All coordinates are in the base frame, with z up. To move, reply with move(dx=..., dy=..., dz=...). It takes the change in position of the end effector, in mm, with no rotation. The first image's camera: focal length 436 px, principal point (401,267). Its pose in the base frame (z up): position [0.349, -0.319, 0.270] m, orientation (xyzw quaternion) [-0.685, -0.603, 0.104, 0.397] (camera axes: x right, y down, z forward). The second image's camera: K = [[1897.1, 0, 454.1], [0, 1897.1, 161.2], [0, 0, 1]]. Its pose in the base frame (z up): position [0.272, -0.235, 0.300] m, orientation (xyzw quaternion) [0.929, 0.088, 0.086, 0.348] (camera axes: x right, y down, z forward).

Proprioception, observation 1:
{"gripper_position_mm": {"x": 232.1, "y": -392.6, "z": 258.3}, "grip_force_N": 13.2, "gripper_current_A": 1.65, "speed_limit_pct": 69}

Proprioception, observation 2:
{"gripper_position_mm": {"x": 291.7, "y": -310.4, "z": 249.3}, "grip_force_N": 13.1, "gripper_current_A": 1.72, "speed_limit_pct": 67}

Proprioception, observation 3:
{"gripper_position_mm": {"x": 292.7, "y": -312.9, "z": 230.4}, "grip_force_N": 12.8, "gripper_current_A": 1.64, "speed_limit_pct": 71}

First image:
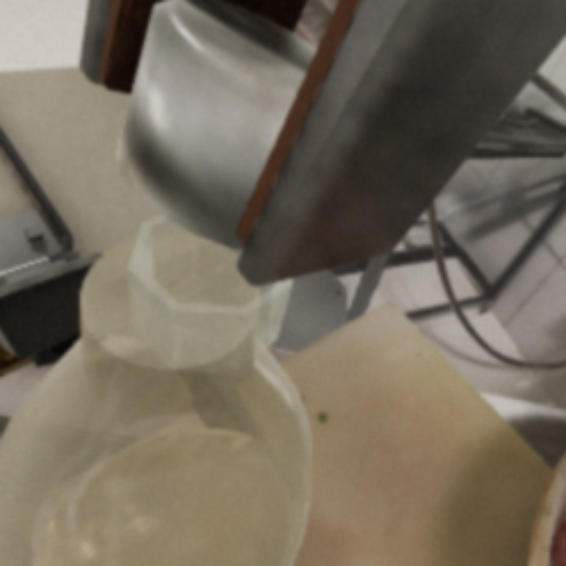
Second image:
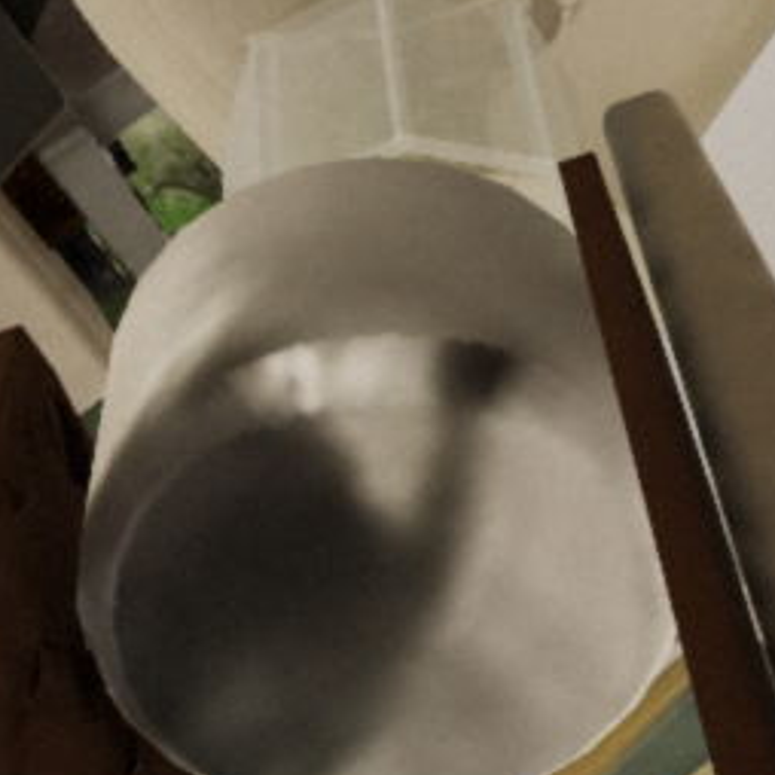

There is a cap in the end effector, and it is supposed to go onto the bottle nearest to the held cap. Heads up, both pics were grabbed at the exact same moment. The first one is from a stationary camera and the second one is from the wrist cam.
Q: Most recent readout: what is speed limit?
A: 71%

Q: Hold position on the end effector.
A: move(dx=0.0, dy=0.0, dz=0.0)

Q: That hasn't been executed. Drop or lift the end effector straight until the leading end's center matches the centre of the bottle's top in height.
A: move(dx=0.0, dy=0.0, dz=-10.8)
